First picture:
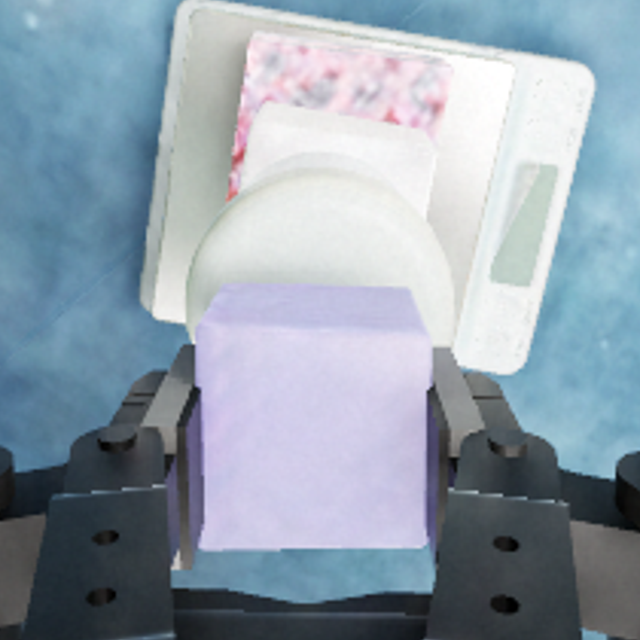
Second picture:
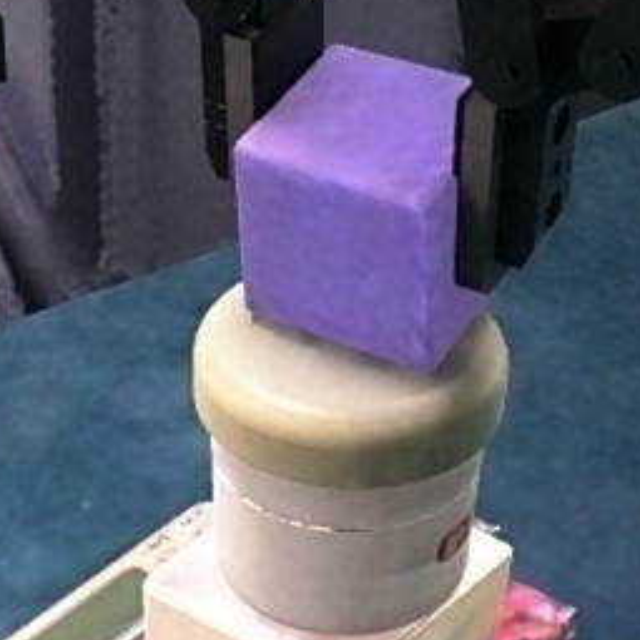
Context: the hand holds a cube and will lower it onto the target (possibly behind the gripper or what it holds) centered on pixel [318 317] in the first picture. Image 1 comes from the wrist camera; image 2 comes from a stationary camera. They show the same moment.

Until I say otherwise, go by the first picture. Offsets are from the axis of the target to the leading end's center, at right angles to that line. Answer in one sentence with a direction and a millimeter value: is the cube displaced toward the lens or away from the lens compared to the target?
It is displaced 9.9 mm away from the lens.

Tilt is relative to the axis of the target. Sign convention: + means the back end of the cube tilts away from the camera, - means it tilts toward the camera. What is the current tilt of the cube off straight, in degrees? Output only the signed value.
-7

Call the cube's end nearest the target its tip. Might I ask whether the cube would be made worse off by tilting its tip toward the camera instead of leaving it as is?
No
